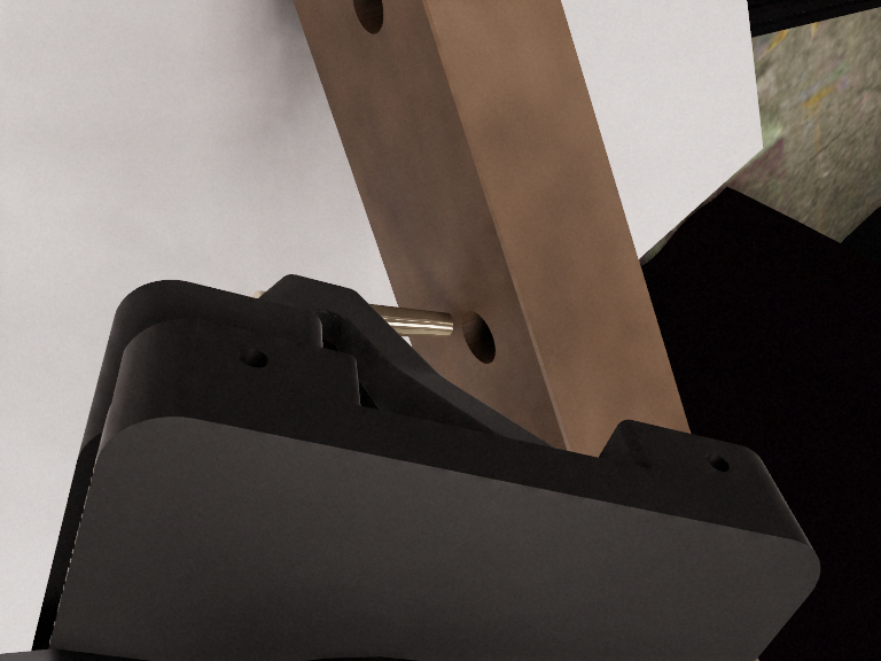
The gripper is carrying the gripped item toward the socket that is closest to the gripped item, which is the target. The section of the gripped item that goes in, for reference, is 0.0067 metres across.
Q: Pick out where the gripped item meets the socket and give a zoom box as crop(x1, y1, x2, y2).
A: crop(340, 240, 500, 400)
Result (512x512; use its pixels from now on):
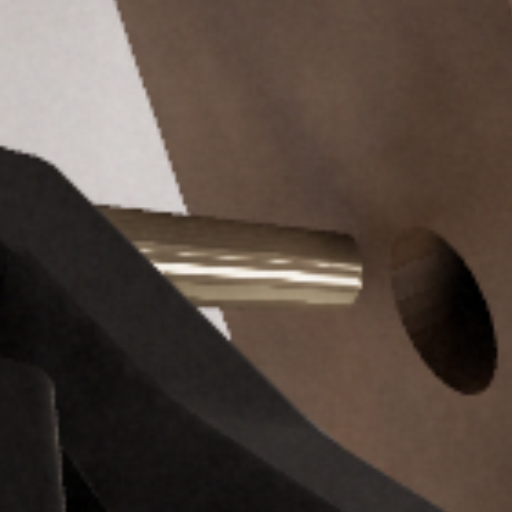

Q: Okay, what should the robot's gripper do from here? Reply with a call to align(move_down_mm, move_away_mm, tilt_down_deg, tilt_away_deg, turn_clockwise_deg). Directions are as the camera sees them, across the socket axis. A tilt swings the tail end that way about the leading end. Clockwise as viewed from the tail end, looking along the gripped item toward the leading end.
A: align(4.6, -6.3, 24, 6, 0)
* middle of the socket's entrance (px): (442, 310)
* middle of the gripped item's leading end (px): (345, 272)
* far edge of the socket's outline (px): (403, 326)
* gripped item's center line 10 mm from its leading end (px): (204, 262)
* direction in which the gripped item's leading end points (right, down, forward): [0.88, 0.06, 0.48]
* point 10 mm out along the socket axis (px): (308, 370)
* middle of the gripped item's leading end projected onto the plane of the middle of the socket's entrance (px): (370, 262)
